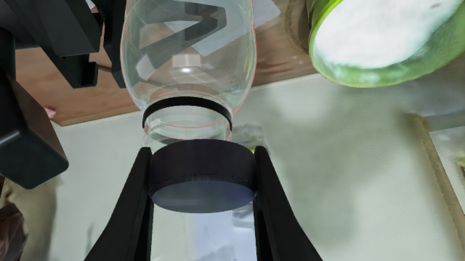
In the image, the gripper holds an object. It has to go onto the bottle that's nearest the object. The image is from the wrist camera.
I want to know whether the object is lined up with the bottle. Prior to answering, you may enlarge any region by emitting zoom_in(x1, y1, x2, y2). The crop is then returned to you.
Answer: zoom_in(110, 20, 340, 250)
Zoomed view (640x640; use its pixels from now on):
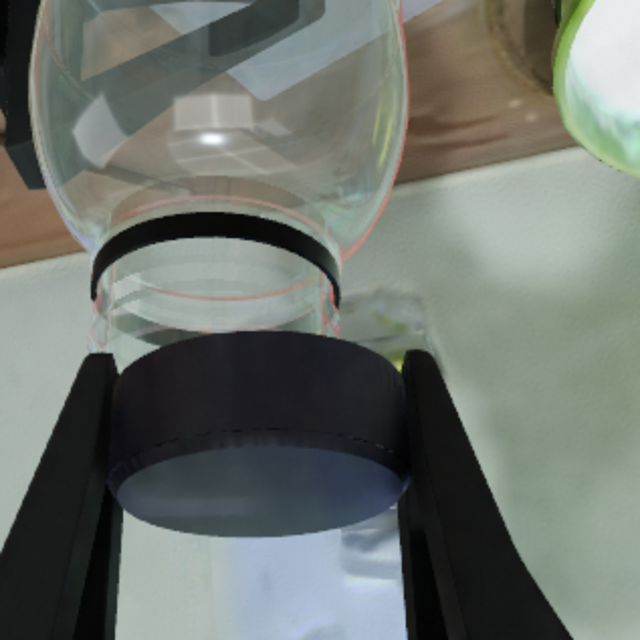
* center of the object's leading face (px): [260, 396]
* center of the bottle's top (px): [214, 376]
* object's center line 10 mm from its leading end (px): [261, 468]
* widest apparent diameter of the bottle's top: 246 px
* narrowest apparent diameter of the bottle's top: 101 px
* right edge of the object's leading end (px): [403, 396]
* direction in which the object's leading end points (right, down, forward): [-0.05, -0.88, 0.48]

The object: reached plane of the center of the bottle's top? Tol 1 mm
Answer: no
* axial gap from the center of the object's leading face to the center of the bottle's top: 9.6 mm
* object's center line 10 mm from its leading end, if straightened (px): [259, 468]
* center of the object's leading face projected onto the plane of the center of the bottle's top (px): [261, 333]

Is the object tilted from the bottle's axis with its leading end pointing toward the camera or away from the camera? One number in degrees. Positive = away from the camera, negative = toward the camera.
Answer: +1

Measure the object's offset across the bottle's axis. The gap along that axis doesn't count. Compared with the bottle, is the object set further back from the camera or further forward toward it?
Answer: Further forward

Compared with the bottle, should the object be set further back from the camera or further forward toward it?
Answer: Further back
